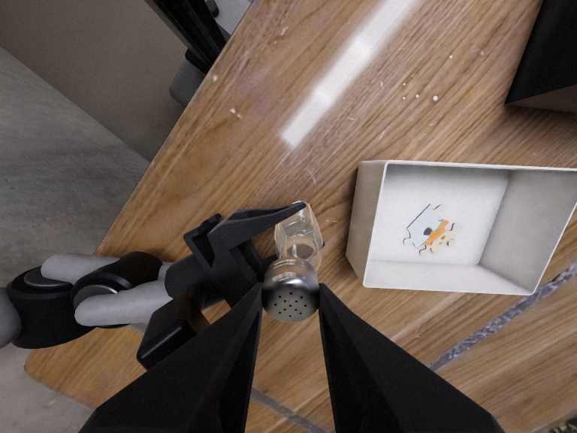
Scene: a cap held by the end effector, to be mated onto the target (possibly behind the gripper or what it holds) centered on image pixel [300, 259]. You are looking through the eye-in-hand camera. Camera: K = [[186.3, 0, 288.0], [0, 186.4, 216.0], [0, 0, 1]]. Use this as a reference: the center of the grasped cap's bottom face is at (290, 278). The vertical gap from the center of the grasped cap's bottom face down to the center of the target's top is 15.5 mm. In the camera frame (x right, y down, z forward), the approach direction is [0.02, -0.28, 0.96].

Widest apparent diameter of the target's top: 42 px
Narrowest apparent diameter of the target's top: 37 px
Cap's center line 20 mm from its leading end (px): (290, 303)
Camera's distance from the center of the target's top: 13.6 cm
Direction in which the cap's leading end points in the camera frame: [0.02, -0.37, 0.93]
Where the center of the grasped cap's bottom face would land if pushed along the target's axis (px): (291, 265)
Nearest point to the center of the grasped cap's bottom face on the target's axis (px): (301, 272)
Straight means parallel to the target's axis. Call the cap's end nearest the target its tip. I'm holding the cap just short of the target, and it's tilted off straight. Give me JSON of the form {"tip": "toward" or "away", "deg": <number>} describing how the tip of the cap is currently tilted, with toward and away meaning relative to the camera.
{"tip": "toward", "deg": 6}
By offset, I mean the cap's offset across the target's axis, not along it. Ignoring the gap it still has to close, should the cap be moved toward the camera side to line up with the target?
Yes
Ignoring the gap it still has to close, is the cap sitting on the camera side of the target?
No
